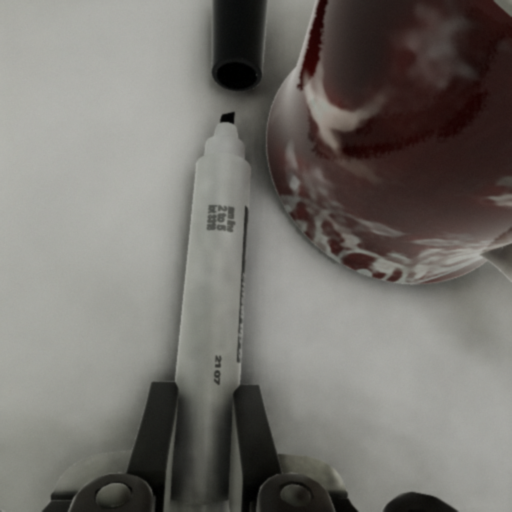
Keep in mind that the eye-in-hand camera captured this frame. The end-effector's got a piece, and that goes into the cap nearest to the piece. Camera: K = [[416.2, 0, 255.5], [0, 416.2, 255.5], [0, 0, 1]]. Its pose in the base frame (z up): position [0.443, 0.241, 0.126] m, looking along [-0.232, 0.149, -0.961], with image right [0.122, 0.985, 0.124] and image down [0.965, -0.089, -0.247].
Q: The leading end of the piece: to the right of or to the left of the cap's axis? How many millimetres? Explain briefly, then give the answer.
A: Leading end at (229, 113), cap at (236, 75)
Gap along the axis ≈ 13.9 mm
Pushed straight in, it lands at (231, 75)
Its miss has a component of 5.3 px to the left
Scale that way ≈ 3.07 px/mm
Offset = 5.3 / 3.07 = 1.7 mm
=> left, 1.7 mm
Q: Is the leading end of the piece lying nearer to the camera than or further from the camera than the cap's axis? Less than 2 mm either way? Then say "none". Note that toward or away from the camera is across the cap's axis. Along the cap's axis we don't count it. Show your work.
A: Leading end at (229, 113), cap at (236, 75)
Gap along the axis ≈ 13.9 mm
Pushed straight in, it lands at (231, 75)
Its miss has a component of 0.5 px further from the camera
Scale that way ≈ 2.03 px/mm
Offset = 0.5 / 2.03 = 0.2 mm
=> none
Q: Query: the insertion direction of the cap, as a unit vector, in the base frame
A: [-0.99, 0.16, 0.00]
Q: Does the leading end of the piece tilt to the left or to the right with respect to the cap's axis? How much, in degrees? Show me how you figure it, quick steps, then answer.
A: Leading end at (229, 113)
50 mm back along its center line: (218, 263)
If it were straight, that would be at (220, 265)
The difference has a component of 1.8 px to the left
At about 3.51 px/mm, that's 1.8 / 3.51 = 0.5 mm
Its tail end leans asin(0.5 / 50) = 1° that way, so its leading end points to the right
=> right, 1°
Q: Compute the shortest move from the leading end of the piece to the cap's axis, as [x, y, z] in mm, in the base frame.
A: [0.3, 1.7, 0.3]
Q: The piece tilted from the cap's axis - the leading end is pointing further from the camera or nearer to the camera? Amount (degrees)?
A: further, 3°
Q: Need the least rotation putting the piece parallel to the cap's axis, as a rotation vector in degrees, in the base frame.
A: [1, 3, 1]
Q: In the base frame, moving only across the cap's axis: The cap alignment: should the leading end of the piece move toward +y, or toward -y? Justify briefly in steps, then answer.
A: Move to the right ≈ 1.7 mm, along [0.16, 0.99, 0.03]
Move further from the camera ≈ -0.2 mm, along [0.00, 0.04, -1.00]
y: 1.7 × 0.99 + -0.2 × 0.04 = 1.7 mm
=> +y
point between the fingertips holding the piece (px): (203, 420)
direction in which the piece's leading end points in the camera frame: [0.04, -0.95, 0.30]
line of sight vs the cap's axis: 52°
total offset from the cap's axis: 1.7 mm
